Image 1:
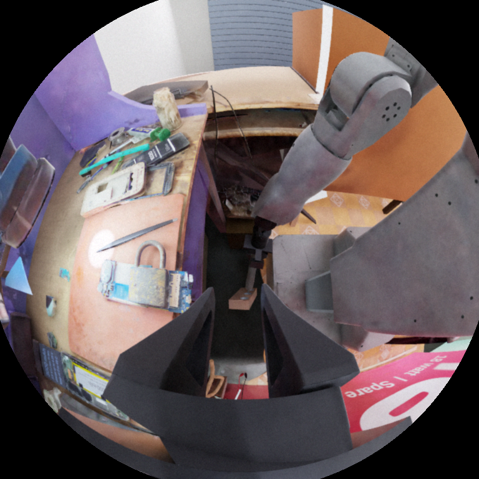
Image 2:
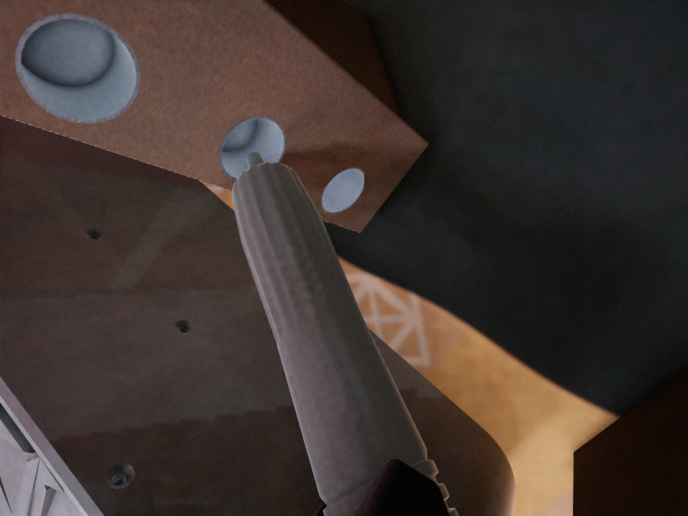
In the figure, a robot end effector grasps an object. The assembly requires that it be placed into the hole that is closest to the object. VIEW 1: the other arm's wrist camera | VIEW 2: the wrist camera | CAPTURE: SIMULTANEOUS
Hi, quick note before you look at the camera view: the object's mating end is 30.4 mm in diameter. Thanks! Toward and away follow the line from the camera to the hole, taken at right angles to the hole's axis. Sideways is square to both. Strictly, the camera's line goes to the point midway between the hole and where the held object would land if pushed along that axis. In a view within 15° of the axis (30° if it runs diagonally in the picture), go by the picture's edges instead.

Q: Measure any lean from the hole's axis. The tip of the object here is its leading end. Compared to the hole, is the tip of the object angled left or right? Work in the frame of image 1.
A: Left.
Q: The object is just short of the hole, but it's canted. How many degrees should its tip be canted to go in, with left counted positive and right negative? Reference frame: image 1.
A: -10.7°
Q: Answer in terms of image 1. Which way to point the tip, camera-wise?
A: Toward the camera.
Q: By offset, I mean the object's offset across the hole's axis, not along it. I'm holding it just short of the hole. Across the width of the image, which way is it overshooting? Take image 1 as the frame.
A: To the right.
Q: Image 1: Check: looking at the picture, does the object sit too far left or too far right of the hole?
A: Too far right
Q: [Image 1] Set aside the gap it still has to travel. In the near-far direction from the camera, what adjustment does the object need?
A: Move it farther from the camera.
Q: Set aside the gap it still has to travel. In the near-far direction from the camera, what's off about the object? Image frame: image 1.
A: It's too near the camera.
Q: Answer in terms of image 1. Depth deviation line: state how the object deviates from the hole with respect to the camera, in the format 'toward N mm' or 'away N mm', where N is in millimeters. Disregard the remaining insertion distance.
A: toward 2.1 mm
